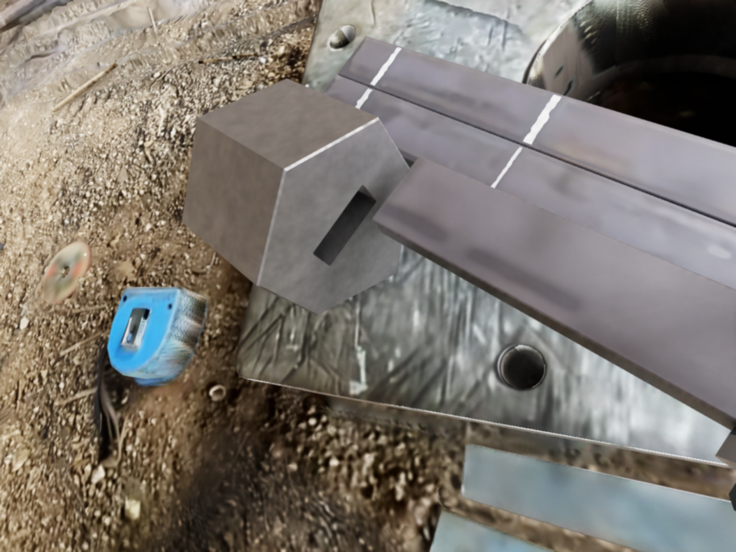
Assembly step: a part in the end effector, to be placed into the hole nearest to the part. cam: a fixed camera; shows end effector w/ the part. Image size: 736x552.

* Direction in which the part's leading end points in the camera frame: [-0.72, -0.46, 0.52]
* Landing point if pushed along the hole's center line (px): (372, 180)

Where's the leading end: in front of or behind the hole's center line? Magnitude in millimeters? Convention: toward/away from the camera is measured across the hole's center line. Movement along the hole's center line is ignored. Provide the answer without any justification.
0 mm

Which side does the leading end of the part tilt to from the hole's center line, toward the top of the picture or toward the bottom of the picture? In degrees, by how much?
Down, 1 deg

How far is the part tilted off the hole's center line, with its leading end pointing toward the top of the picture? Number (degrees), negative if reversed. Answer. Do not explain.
-1
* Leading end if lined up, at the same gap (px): (371, 242)
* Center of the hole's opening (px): (345, 226)

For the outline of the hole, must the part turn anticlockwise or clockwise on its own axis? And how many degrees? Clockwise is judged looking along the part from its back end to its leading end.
Anticlockwise, 4 deg

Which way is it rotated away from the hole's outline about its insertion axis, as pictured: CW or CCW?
CW
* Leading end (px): (399, 194)
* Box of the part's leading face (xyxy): [370, 155, 426, 232]

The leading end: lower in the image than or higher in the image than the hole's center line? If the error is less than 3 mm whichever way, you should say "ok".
Higher

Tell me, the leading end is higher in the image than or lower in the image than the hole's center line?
Higher
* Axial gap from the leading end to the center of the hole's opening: 12 mm
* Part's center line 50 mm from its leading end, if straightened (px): (546, 272)
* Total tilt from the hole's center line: 1 deg
